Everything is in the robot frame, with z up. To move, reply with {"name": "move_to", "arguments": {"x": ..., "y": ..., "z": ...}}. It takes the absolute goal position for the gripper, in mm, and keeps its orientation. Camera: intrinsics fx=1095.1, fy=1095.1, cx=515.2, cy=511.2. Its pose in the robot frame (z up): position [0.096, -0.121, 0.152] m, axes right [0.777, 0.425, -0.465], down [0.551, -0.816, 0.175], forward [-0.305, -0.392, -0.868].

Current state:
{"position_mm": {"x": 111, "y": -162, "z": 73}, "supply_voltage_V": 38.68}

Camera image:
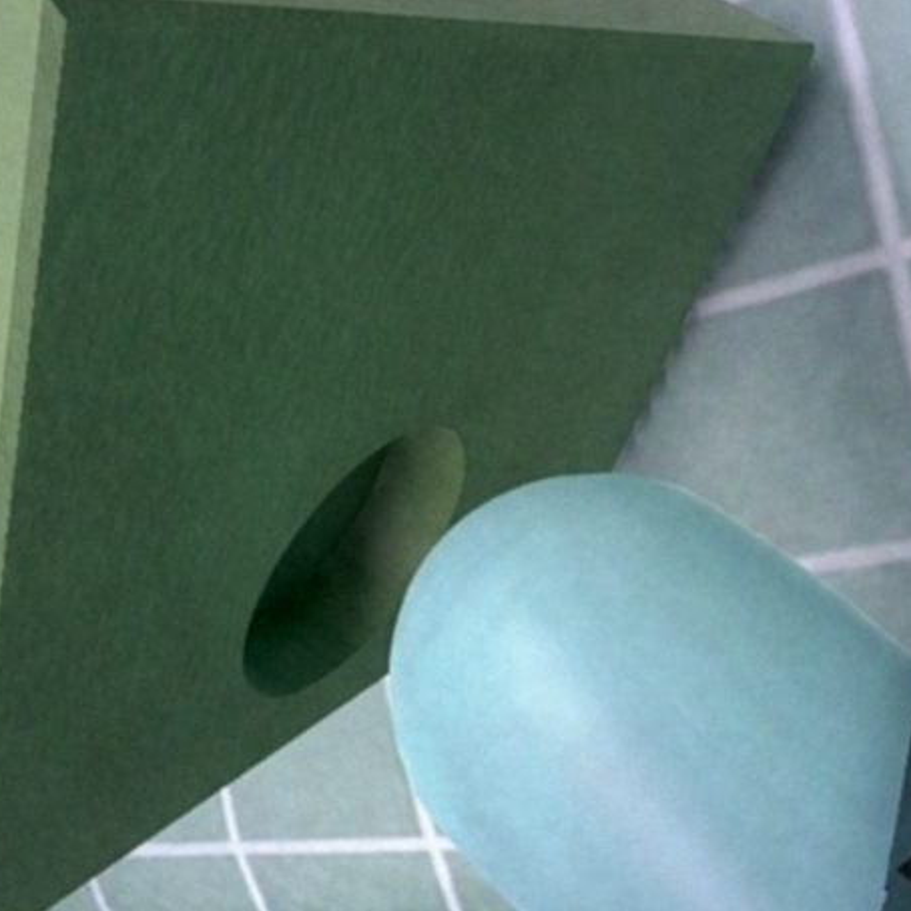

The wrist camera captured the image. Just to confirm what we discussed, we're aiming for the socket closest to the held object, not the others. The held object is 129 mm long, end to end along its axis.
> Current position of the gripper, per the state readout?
{"x": 111, "y": -162, "z": 73}
